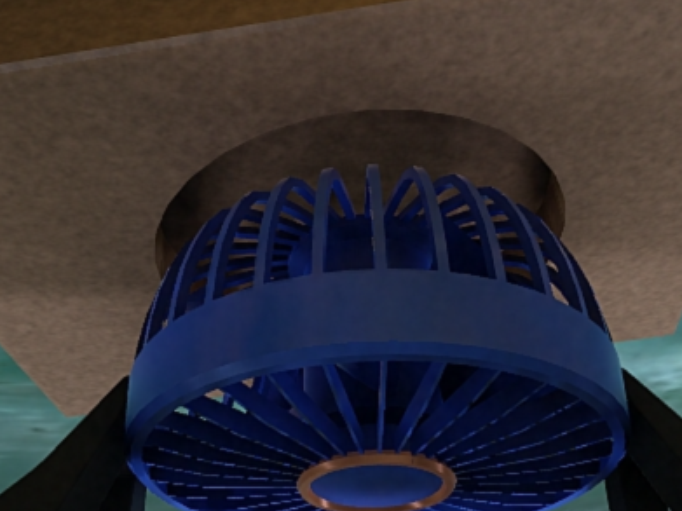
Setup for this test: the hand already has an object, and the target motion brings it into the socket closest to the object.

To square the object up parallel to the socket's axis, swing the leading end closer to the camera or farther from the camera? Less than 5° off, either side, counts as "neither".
neither

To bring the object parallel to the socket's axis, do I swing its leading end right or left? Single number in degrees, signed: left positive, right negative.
5

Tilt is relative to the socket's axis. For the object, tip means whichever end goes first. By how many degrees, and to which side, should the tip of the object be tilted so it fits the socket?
5° to the left

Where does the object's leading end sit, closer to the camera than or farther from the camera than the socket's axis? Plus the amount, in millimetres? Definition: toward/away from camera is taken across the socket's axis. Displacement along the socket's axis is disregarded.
4.9 mm closer

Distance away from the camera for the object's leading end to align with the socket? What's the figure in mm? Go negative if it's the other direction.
4.9
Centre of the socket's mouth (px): (361, 253)
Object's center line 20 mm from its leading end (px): (370, 345)
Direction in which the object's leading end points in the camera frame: [-0.01, -0.84, 0.54]
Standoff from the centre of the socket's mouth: 4.4 mm
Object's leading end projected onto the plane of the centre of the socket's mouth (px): (364, 239)
